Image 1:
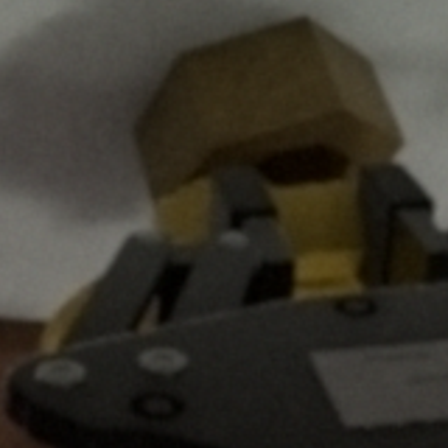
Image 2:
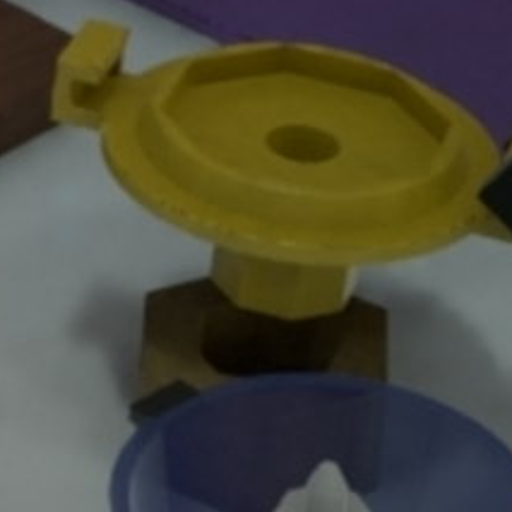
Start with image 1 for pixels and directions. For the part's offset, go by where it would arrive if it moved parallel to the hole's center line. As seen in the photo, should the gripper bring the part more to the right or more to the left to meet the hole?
It should bring it more to the right.

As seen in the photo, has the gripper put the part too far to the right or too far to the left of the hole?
It has put it too far to the left.

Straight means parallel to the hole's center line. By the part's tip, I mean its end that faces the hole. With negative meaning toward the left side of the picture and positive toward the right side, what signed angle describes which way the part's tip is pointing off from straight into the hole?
+4°

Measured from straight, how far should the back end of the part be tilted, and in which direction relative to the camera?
3°, away from the camera
